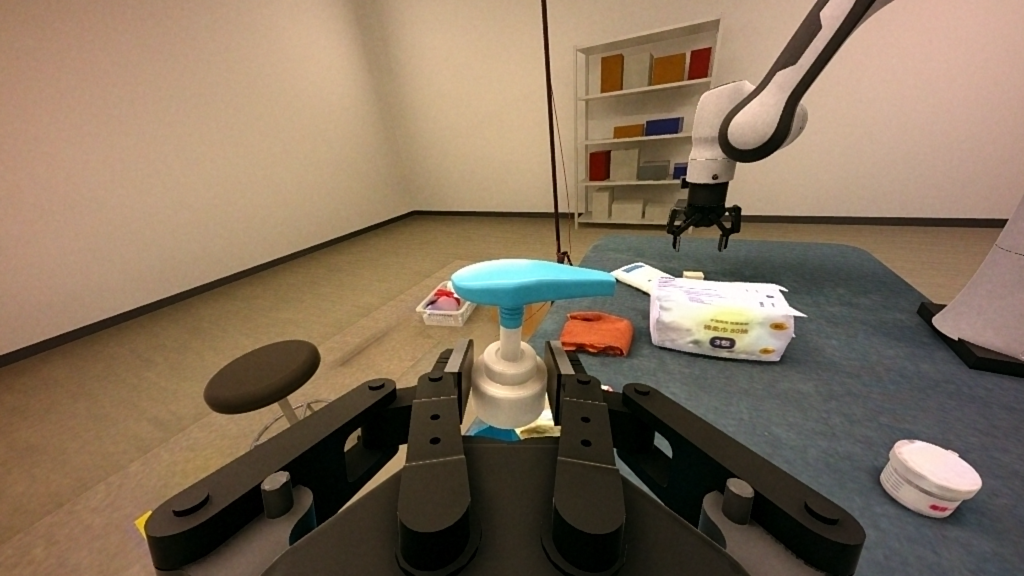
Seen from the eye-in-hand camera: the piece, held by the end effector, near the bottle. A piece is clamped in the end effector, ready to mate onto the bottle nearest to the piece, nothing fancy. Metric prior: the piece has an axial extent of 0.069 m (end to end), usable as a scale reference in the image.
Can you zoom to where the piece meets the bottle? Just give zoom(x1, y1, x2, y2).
zoom(380, 150, 740, 510)
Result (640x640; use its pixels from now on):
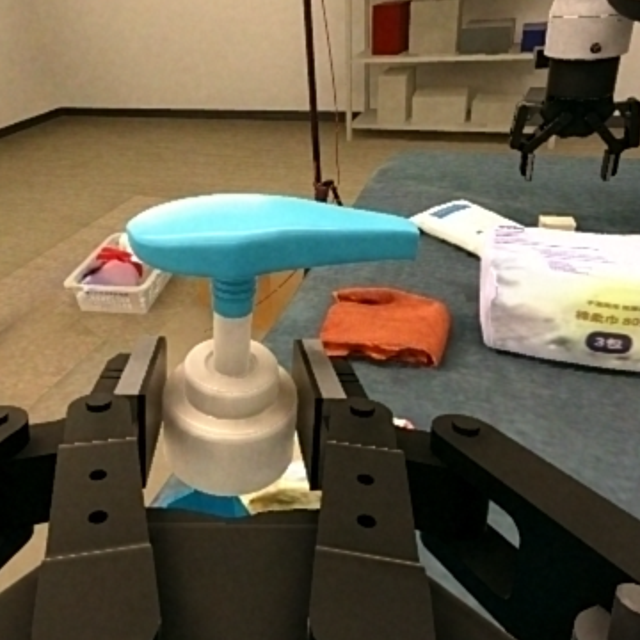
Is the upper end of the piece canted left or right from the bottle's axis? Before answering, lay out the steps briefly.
Lower end at (228, 442)
50 mm back along its center line: (233, 282)
If it were straight, that would be at (206, 283)
The difference has a component of 26.8 px right
At about 4.26 px/mm, that's 26.8 / 4.26 = 6.3 mm
Its upper end leans asin(6.3 / 50) = 7° that way, so its lower end points left
So: Right
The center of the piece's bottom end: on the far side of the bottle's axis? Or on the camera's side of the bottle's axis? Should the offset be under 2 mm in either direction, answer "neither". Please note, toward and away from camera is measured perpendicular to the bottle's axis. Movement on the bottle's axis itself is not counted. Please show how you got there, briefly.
Lower end at (228, 442), bottle at (201, 528)
Gap along the axis ≈ 23.0 mm
Pushed straight on, it lands at (236, 500)
Its miss has a component of 19.8 px away from the camera
Scale that way ≈ 3.01 px/mm
Offset = 19.8 / 3.01 = 6.6 mm
So: Far side
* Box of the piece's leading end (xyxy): [163, 398, 293, 496]
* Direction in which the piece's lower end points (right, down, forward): [-0.03, 0.90, 0.43]
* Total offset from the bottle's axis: 13.0 mm
